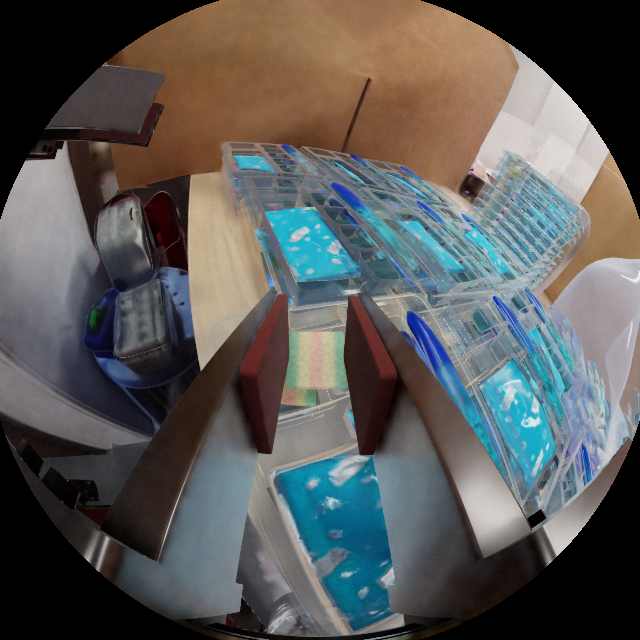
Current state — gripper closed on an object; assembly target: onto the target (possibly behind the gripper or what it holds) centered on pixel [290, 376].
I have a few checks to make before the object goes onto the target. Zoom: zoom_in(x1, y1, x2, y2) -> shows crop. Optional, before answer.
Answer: zoom_in(230, 300, 370, 440)
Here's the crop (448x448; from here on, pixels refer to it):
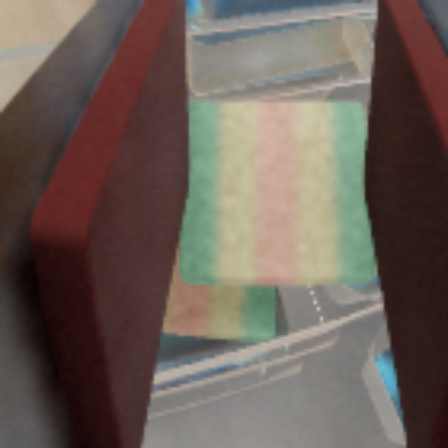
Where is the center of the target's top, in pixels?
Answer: (194, 245)
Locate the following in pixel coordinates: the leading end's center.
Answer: (276, 194)
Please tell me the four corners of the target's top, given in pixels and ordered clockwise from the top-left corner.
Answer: (120, 156), (280, 178), (277, 339), (97, 319)
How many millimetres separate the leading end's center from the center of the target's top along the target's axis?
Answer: 11 mm
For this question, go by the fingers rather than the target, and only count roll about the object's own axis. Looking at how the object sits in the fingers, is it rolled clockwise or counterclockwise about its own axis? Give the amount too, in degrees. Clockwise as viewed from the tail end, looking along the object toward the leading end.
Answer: counterclockwise, 1°
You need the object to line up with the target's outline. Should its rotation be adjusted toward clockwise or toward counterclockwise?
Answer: It should be adjusted toward clockwise.
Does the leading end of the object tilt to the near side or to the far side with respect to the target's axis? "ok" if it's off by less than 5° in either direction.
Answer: far side
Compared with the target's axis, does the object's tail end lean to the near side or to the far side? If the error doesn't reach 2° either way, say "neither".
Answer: near side
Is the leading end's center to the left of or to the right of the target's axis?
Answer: right
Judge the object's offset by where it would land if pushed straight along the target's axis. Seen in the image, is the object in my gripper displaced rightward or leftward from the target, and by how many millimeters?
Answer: Rightward, 6 mm
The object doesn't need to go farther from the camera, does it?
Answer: No, it doesn't.
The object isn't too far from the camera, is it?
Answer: Yes, it is.
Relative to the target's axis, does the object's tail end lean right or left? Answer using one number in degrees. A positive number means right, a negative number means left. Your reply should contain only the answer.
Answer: -10
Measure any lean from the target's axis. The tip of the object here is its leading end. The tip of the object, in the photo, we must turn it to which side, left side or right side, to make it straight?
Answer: left
